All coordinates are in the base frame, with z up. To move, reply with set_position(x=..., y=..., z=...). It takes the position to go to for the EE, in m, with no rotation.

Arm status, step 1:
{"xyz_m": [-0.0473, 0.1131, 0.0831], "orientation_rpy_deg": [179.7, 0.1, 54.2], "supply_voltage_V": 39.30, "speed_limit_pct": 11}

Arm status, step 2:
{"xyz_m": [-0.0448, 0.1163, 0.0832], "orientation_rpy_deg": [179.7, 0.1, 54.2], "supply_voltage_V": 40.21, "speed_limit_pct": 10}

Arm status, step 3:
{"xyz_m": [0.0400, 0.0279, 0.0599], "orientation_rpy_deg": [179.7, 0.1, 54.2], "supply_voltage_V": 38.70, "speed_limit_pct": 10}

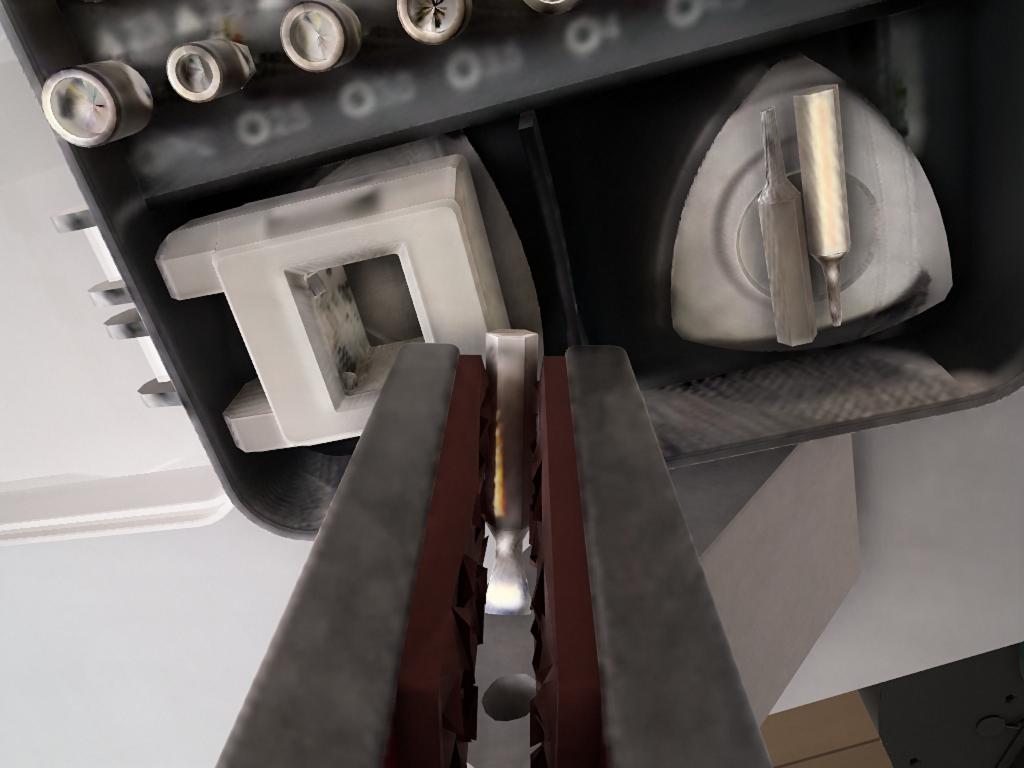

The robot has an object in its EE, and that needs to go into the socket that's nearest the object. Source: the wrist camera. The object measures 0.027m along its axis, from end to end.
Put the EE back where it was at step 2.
set_position(x=-0.0448, y=0.1163, z=0.0832)
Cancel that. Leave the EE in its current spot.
set_position(x=0.0400, y=0.0279, z=0.0599)
